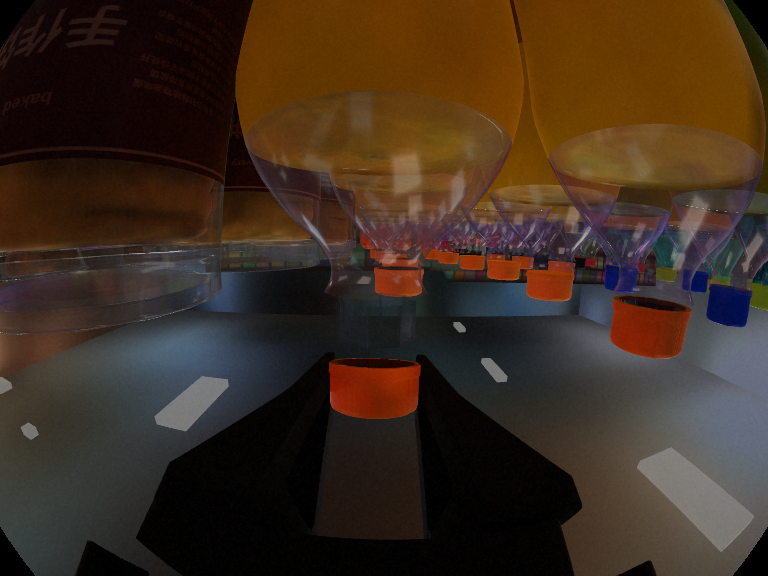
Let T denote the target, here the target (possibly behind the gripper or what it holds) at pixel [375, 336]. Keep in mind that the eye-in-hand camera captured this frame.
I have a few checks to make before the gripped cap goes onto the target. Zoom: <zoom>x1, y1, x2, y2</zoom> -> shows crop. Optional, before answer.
<zoom>310, 290, 450, 430</zoom>
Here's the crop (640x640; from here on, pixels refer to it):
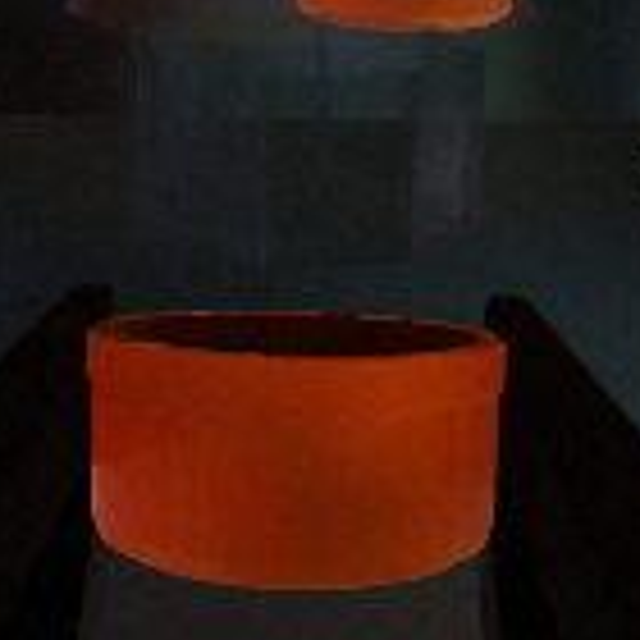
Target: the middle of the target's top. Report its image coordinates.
x=297, y=212
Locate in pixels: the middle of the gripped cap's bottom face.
x=297, y=332
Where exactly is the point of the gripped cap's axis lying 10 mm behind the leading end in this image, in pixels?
x=293, y=462
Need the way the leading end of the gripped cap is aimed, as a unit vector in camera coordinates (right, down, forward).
[0.03, -0.99, 0.13]
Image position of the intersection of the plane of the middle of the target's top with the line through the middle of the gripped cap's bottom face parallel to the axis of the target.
x=298, y=210
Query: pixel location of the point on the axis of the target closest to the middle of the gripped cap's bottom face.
x=296, y=334
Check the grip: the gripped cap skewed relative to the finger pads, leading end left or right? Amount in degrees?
0°
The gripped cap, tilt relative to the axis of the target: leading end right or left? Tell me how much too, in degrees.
1° right
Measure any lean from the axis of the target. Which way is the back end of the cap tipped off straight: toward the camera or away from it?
The back end is tipped toward the camera.
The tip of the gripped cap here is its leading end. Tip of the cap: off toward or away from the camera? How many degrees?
Away, 16°
